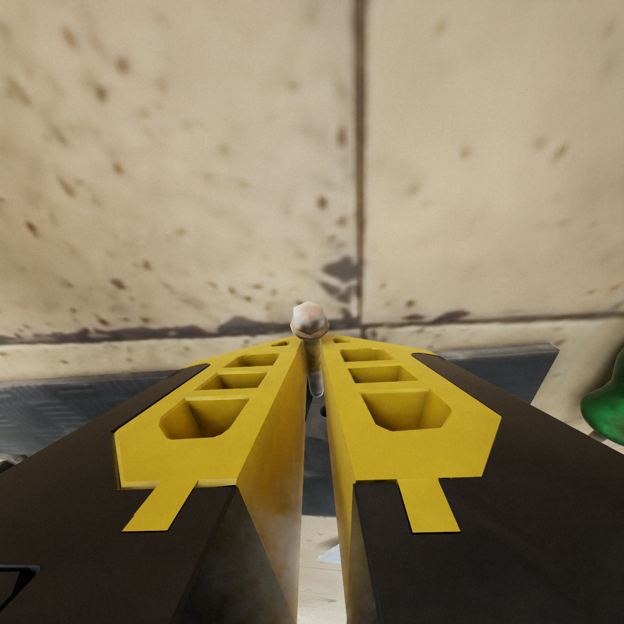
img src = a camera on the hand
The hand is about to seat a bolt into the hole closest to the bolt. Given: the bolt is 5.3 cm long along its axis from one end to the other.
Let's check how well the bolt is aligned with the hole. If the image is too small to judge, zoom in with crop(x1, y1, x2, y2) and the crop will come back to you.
crop(220, 300, 370, 450)
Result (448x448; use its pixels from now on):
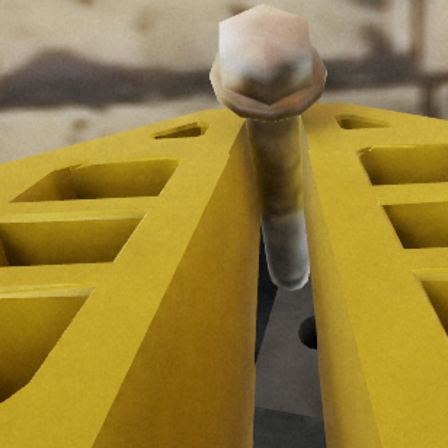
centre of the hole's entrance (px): [318, 332]
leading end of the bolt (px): [289, 271]
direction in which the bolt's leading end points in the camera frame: [0.06, 0.68, 0.73]
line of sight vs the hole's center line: 34.6°
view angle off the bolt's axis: 23.3°
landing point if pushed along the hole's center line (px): [307, 348]
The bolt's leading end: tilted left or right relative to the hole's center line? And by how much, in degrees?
left, 3.3°
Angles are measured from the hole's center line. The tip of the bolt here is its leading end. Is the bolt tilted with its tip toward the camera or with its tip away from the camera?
It's tilted 16.2° with its tip away from the camera.
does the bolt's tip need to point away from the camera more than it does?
no
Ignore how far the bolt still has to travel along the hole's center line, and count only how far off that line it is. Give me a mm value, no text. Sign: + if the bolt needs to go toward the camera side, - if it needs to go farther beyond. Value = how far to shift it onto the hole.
-2.5
